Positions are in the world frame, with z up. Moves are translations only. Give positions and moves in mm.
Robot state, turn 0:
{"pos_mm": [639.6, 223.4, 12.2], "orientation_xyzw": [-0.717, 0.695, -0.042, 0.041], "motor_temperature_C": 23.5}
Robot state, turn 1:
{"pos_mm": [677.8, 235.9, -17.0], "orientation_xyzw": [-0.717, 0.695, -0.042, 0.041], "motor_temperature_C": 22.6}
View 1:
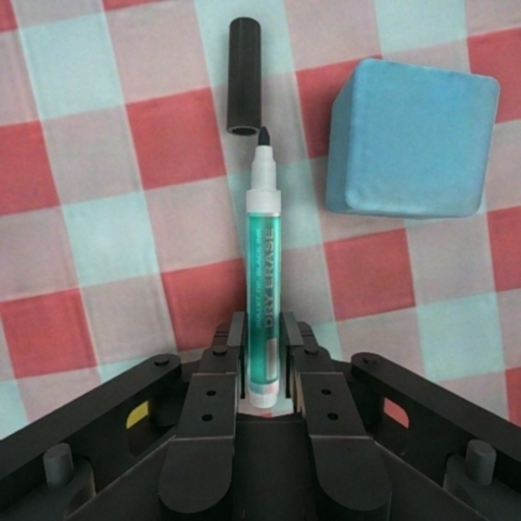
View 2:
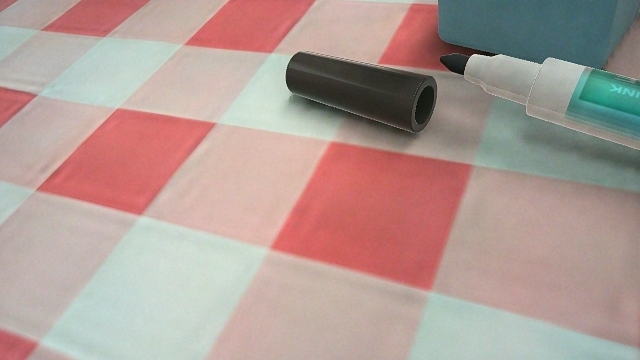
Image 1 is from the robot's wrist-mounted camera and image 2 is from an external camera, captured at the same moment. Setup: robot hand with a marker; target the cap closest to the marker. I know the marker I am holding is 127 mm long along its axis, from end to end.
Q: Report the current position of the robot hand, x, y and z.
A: [677.8, 235.9, -17.0]
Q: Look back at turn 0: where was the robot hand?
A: [639.6, 223.4, 12.2]
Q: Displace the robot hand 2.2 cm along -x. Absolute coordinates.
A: [655.8, 235.9, -17.0]
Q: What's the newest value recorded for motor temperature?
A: 22.6 C
